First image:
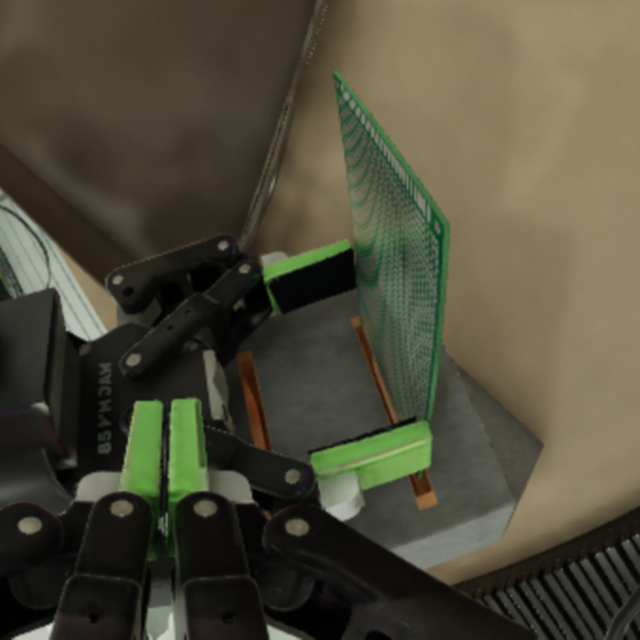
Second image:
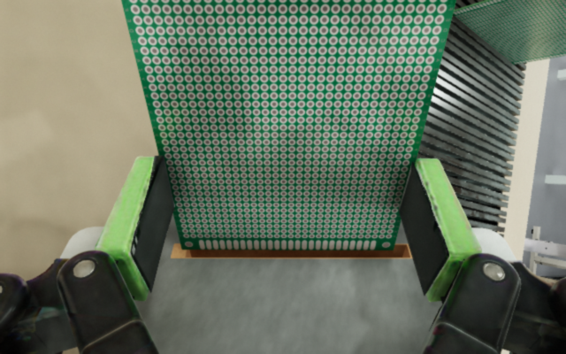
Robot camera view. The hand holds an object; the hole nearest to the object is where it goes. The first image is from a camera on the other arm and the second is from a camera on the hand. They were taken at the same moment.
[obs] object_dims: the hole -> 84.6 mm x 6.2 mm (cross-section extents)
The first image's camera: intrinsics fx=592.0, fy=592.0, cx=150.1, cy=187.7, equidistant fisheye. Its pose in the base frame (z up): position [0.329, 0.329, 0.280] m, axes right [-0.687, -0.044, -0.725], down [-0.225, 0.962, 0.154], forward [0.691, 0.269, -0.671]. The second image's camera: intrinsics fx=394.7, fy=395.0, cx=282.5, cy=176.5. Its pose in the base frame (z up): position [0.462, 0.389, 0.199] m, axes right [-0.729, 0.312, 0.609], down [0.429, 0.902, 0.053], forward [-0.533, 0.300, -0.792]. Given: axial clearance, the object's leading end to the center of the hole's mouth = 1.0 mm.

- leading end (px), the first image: (388, 392)
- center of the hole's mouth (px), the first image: (391, 401)
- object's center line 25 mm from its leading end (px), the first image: (389, 355)
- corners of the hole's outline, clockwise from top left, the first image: (354, 327), (367, 322), (432, 491), (416, 497)
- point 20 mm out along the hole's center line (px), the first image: (388, 374)
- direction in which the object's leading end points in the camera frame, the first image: [0.28, 0.79, 0.54]
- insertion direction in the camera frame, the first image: [0.35, 0.77, 0.54]
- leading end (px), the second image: (287, 248)
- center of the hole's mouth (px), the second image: (297, 251)
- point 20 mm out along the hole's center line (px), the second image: (299, 215)
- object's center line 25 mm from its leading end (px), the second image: (287, 199)
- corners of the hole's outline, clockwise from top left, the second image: (187, 244), (406, 244), (410, 257), (185, 257)
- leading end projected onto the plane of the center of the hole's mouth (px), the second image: (287, 250)
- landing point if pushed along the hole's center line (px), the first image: (389, 393)
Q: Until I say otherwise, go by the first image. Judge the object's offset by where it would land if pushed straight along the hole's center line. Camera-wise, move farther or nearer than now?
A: Nearer
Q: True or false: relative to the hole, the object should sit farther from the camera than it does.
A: False
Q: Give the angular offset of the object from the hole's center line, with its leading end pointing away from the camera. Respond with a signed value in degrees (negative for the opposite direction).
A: -1.2
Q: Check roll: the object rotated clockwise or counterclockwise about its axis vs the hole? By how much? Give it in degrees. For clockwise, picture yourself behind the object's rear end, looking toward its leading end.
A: 0.4° clockwise
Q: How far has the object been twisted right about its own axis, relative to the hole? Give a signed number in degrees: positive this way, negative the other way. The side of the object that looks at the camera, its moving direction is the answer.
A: -0.4
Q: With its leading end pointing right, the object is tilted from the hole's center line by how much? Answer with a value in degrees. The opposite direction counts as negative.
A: -3.7
